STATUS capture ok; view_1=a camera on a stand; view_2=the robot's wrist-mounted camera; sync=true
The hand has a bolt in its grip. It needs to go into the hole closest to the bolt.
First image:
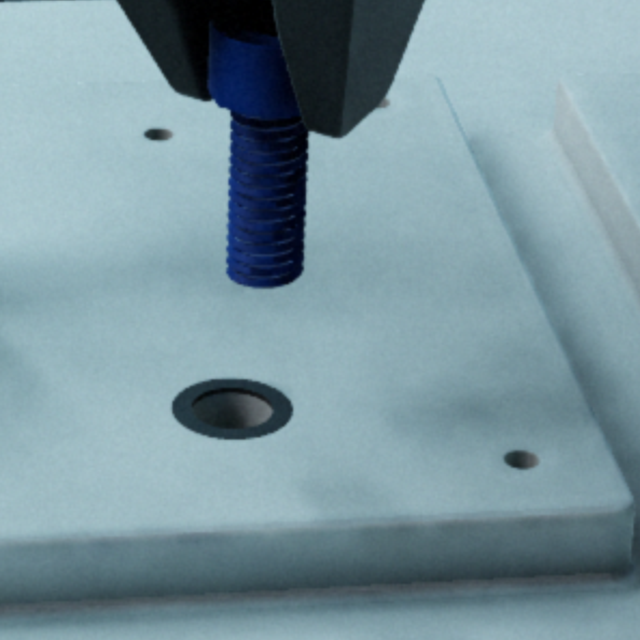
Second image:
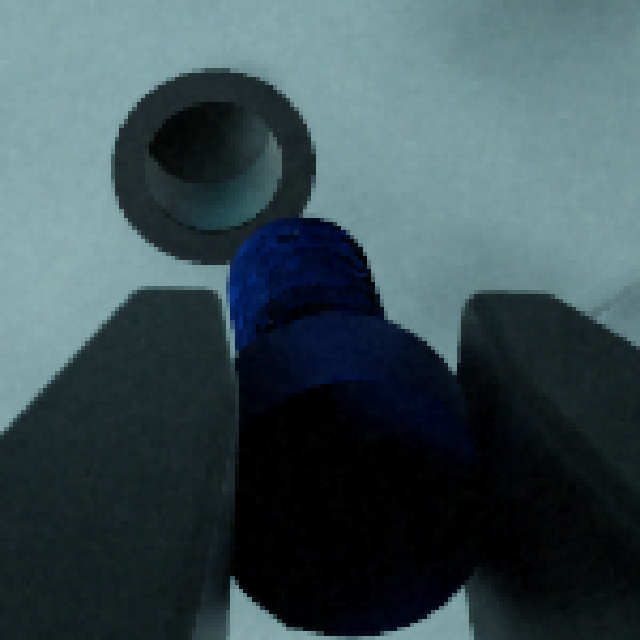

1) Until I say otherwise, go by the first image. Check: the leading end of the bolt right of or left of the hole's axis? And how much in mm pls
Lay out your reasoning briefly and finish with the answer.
Leading end at x=264, y=270, hole at x=232, y=408
Gap along the axis ≈ 18.2 mm
Pushed straight in, it lands at x=259, y=420
Its miss has a component of 27.8 px right
Scale that way ≈ 9.3 px/mm
Offset = 27.8 / 9.3 = 3.0 mm
=> right, 3.0 mm
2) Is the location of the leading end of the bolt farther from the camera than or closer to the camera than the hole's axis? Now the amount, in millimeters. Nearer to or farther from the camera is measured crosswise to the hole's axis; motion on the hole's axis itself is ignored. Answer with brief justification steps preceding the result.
The first image: leading end at x=264, y=270, hole at x=232, y=408
The second image: leading end at x=297, y=280, hole at x=213, y=168
Let g be the gap along the axis, d the offset away from the first image's camera, and s the offset to the right in the first image
s ≈ 3.0 mm
In the first image it looks 14.4 mm out along the axis: 0.86 g + 0.5 d = 14.4
In the second image it looks 6.9 mm out along the axis: 0.31 g - 0.89 d - 0.32 s = 6.9
Solving: g = 18.2 mm, d = -2.5 mm
=> closer, 2.5 mm
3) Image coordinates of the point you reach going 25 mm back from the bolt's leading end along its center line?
x=272, y=50
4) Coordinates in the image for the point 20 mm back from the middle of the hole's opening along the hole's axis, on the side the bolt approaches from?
x=236, y=243
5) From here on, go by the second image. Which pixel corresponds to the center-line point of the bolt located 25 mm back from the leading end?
x=346, y=478
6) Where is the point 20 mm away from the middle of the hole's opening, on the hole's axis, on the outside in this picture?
x=232, y=279
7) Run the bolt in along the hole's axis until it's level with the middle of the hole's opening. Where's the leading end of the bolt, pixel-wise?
x=273, y=178
